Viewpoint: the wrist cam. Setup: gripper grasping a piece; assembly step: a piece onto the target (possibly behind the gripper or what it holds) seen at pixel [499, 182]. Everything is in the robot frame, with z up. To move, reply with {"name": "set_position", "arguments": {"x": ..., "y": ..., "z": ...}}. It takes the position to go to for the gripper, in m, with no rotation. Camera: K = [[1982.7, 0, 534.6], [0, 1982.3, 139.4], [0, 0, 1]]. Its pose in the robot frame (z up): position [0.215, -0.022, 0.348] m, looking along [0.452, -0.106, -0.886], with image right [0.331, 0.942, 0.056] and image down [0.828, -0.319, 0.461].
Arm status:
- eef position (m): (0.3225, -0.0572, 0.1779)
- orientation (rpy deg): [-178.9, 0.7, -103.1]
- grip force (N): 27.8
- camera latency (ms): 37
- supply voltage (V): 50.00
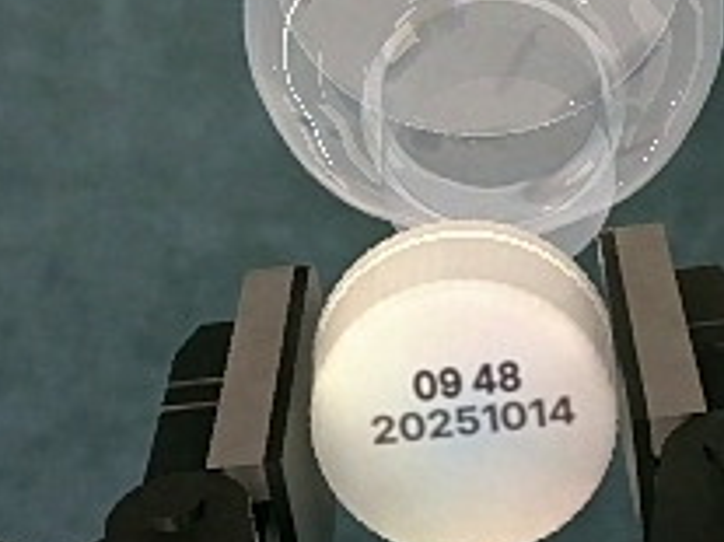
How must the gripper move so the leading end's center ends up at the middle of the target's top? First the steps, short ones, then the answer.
Now at (0.3225, -0.0572, 0.1779)
Move by (-0.0087, 0.0075, -0.0177)
x: 0.3225 - 0.0087 = 0.3138
y: -0.0572 + 0.0075 = -0.0497
z: 0.1779 - 0.0177 = 0.1602
Answer: {"name": "set_position", "arguments": {"x": 0.3138, "y": -0.0497, "z": 0.1602}}
